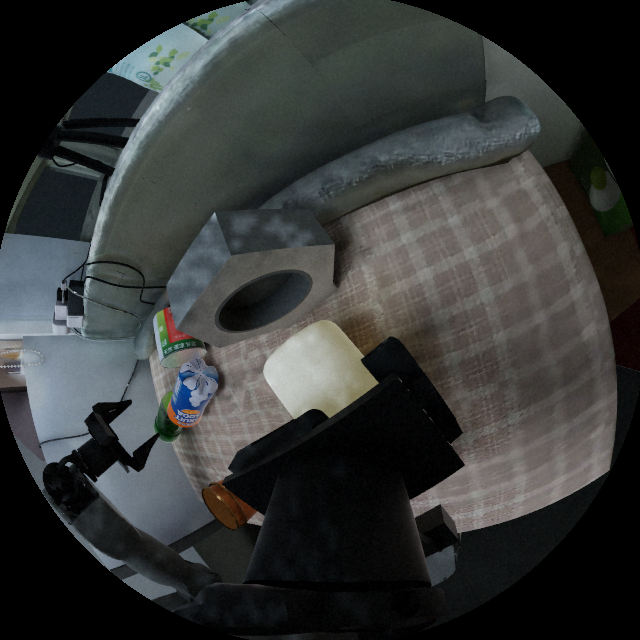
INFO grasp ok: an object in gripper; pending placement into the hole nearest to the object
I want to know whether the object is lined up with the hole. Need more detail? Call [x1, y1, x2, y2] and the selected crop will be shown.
[120, 260, 390, 530]
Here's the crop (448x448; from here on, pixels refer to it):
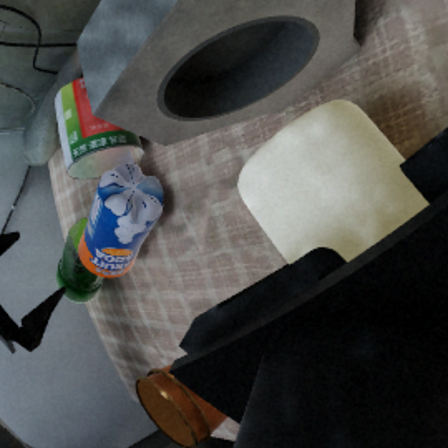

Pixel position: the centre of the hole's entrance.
(241,75)

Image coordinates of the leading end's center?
(292,141)

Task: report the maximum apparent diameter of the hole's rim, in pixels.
163 px

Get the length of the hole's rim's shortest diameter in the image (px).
72 px

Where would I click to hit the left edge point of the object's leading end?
(239,181)

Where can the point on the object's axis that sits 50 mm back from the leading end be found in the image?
(355,222)

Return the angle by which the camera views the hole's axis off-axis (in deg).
64.7°

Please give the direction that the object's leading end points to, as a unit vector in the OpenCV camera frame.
[-0.62, -0.75, 0.25]

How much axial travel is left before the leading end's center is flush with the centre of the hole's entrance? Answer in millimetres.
37.0 mm

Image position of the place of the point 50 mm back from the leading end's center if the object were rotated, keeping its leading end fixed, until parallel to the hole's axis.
(341,231)

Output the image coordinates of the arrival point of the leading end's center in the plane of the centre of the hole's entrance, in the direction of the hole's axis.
(260,80)

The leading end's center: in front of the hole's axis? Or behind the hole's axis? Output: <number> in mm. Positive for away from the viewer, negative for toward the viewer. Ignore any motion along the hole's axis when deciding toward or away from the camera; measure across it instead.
16.1

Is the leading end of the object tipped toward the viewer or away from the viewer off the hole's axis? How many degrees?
away, 1.0°

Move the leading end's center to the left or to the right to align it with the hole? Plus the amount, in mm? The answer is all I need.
left, 7.5 mm

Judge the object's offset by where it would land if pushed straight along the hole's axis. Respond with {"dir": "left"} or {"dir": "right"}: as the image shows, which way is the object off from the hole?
{"dir": "right"}

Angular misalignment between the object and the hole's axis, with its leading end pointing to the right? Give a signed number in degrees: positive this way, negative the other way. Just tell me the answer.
-9.5

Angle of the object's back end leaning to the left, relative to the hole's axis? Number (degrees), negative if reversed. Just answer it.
-9.5
